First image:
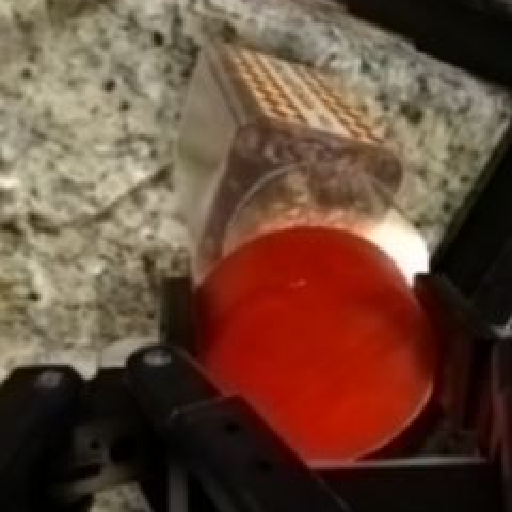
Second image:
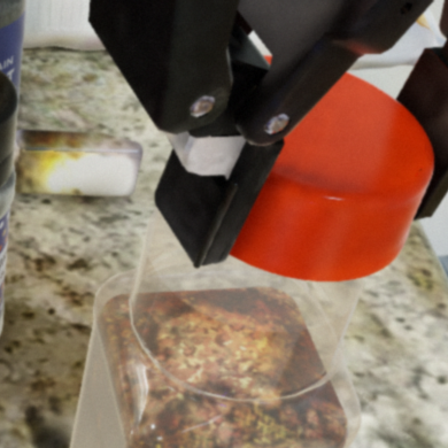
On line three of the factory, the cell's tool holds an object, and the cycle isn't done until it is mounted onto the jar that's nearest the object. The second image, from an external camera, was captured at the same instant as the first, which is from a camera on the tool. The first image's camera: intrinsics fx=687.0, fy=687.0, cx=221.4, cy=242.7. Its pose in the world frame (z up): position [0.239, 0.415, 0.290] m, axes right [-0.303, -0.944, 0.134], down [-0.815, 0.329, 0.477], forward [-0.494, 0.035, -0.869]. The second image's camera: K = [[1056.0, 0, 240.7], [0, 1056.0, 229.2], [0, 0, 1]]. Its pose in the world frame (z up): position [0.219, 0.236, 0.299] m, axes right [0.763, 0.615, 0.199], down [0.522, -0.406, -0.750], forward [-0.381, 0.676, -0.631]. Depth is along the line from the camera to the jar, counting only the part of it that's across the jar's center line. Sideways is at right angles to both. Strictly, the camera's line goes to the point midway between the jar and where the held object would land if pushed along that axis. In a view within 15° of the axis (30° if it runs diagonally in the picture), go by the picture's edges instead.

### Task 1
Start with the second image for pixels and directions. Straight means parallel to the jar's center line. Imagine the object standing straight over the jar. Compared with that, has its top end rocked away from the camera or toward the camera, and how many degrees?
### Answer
Away from the camera, 1.9 degrees.

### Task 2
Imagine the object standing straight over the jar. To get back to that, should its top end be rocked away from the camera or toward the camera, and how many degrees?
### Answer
Toward the camera, 1.9 degrees.

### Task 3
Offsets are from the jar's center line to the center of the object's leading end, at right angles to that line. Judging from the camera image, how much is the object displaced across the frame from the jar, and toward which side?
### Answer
3.6 mm toward the right

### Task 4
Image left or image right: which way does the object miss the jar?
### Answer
Image right

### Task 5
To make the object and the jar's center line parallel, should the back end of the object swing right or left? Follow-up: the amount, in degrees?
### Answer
left, 2.9 deg

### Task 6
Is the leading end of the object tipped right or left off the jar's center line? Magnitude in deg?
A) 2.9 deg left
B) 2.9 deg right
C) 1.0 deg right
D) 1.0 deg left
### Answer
A

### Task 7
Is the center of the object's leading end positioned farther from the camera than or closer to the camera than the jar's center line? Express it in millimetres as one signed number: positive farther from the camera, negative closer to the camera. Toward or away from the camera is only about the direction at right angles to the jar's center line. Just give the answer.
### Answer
11.6

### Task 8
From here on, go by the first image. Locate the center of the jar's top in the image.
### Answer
(334, 287)

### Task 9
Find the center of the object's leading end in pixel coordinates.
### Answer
(299, 326)

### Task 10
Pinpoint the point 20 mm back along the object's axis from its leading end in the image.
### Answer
(315, 378)

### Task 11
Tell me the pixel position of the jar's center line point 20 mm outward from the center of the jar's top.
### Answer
(357, 332)

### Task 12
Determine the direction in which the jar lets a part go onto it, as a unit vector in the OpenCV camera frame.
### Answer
[-0.13, -0.48, 0.87]

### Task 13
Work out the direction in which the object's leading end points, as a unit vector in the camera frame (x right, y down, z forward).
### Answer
[-0.08, -0.47, 0.88]

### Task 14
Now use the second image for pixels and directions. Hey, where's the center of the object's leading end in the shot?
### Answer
(288, 197)

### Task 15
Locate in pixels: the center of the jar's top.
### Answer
(256, 250)

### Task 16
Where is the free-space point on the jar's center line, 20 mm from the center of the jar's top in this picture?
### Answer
(275, 181)

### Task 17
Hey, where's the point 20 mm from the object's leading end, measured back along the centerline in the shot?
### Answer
(313, 126)

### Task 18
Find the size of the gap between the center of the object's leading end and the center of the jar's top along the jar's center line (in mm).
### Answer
8.2 mm

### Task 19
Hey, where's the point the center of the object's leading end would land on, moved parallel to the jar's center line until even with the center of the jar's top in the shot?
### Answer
(280, 224)

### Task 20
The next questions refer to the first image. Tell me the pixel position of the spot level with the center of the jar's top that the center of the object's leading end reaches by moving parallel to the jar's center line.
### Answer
(292, 308)

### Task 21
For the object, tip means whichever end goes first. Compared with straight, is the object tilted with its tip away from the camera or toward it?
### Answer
It's tilted with its tip away from the camera.

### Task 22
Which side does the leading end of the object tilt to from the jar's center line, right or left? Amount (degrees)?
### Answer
right, 2.8 deg
